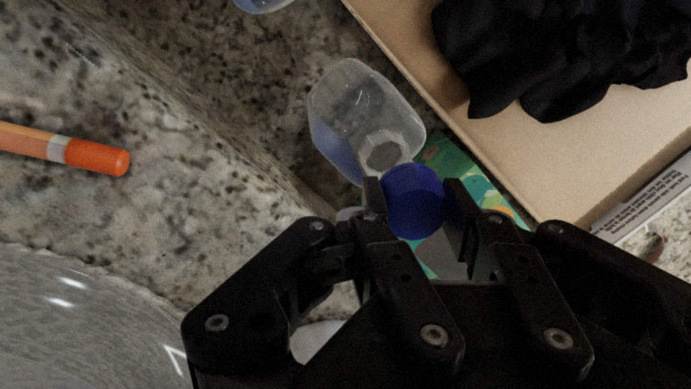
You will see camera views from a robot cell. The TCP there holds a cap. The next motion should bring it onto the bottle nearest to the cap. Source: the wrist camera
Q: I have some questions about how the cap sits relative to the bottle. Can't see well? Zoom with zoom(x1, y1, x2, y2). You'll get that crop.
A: zoom(330, 120, 450, 240)
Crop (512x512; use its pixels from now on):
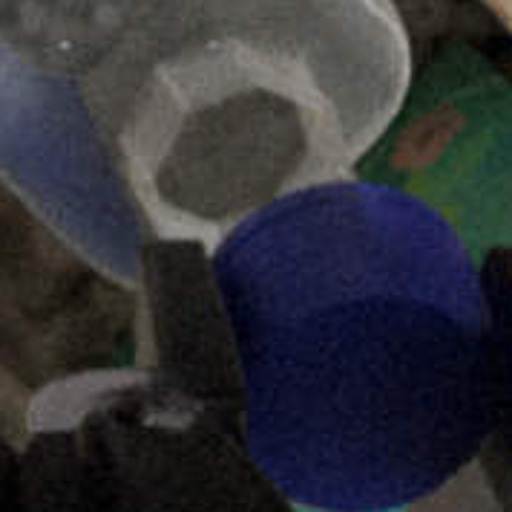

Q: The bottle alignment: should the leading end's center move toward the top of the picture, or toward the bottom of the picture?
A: up

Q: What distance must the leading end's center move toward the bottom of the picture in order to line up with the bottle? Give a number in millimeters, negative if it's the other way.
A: -9

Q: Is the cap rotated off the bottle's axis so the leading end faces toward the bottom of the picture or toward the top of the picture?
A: up

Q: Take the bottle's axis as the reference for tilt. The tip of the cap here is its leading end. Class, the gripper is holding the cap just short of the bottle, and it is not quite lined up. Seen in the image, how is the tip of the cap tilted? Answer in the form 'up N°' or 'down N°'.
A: up 3°

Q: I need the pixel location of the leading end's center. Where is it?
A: (332, 309)

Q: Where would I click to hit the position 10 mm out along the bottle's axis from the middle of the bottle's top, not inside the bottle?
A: (269, 210)

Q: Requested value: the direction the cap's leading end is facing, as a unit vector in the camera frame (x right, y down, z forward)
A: [-0.02, -0.46, 0.89]

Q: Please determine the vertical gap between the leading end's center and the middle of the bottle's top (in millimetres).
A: 18 mm

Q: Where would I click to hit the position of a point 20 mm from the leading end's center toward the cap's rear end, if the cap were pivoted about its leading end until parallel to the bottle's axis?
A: (388, 391)

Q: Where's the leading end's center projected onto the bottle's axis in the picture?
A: (287, 235)

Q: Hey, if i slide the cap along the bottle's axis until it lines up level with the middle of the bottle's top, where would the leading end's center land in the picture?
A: (291, 250)

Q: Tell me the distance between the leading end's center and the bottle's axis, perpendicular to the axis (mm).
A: 11 mm
